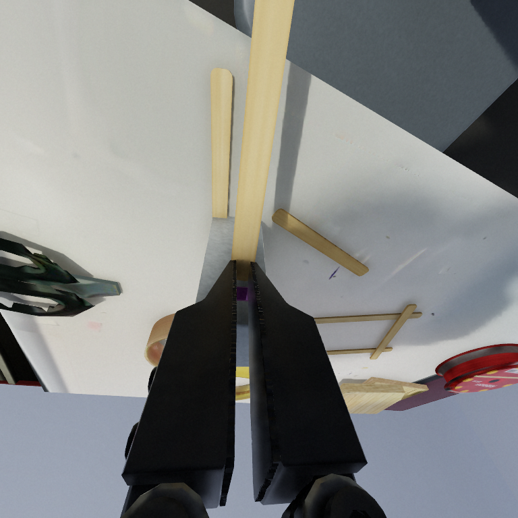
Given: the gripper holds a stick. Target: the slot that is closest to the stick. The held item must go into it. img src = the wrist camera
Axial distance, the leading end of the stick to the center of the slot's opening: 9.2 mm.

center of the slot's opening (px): (231, 293)
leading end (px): (240, 279)
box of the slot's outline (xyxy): [214, 286, 247, 300]
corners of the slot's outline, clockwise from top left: (216, 286), (247, 288), (247, 300), (214, 298)
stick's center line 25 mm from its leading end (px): (248, 216)
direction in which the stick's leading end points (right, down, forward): [-0.14, 0.87, 0.47]
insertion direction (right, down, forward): [-0.13, 0.73, 0.67]
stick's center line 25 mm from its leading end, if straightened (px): (247, 224)

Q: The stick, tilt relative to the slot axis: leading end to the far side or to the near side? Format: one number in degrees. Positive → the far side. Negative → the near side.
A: -14

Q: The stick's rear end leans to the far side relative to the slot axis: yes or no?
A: yes

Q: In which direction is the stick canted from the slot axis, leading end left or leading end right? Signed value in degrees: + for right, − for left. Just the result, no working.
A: -1

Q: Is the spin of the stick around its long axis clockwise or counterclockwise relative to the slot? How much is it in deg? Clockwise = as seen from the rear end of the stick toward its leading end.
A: 7 degrees clockwise

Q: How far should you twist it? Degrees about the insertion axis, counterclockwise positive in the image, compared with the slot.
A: +7
